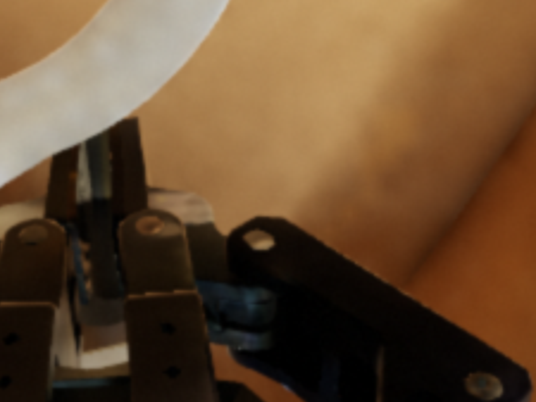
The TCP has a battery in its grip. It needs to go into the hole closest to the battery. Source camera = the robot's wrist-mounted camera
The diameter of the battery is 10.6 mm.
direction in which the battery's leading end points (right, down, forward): [0.05, 0.96, 0.29]
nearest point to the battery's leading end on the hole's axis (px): [101, 297]
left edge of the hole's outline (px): [70, 311]
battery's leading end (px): [112, 292]
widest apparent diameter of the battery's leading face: 44 px
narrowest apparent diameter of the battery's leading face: 20 px
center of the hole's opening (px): [102, 308]
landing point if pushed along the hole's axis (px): [113, 302]
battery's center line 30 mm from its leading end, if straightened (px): [103, 179]
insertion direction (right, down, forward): [0.03, 0.92, 0.38]
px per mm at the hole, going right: 4.2
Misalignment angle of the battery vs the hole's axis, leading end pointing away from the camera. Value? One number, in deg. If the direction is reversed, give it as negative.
-5
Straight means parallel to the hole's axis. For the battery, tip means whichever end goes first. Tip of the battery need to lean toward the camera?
No
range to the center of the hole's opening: 21.8 cm
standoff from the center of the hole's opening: 3.0 mm
